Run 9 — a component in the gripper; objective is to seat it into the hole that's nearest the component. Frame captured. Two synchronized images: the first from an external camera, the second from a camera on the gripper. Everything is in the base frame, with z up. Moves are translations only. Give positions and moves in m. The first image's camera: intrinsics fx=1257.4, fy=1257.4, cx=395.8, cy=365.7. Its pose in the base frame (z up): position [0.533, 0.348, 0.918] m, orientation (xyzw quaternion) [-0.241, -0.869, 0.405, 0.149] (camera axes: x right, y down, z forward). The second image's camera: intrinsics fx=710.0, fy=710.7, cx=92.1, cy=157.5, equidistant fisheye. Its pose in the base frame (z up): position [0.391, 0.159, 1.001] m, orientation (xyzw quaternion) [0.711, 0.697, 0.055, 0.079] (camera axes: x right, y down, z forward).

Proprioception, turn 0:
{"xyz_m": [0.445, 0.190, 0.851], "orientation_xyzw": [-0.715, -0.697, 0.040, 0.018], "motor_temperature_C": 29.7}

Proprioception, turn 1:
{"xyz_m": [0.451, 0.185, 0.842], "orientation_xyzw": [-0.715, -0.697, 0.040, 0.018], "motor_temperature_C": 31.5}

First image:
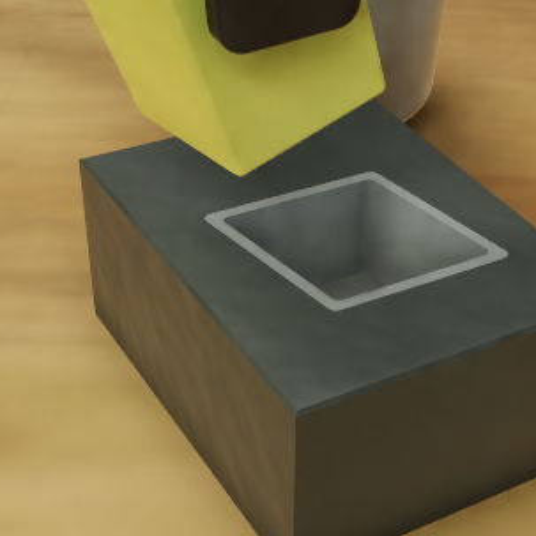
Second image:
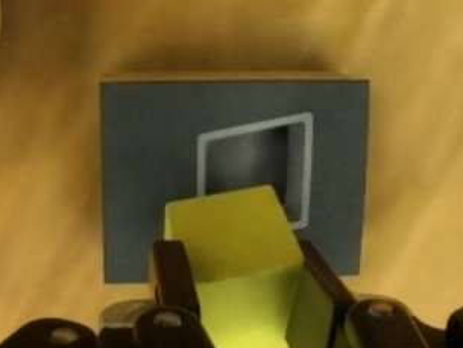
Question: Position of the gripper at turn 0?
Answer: [0.445, 0.190, 0.851]
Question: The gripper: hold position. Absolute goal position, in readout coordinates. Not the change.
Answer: [0.451, 0.185, 0.842]
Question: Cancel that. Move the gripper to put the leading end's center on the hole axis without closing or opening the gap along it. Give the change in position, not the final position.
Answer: [-0.010, 0.014, 0.000]
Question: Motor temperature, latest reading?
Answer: 31.5 C
